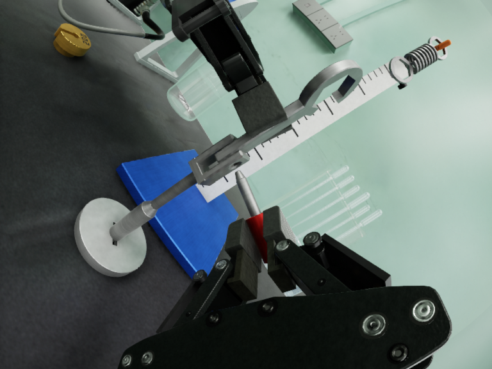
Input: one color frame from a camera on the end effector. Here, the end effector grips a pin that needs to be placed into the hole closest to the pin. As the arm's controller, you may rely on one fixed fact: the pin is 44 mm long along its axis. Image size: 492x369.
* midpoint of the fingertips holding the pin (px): [262, 227]
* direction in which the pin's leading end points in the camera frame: [-0.39, -0.91, 0.12]

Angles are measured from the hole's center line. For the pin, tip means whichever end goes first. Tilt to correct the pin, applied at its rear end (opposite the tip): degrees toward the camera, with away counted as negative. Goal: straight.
5.1°

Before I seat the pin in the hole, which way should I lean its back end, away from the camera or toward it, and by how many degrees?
Toward the camera, by 5.1 degrees.
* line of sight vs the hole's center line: 72.3°
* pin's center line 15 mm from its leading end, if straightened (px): [252, 200]
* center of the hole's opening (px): [235, 165]
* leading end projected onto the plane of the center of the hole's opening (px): [233, 164]

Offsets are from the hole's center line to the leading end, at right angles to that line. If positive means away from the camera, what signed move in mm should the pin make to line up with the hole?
+3 mm

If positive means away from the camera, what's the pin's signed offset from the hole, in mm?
-3 mm
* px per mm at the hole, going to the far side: 0.6
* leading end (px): [237, 171]
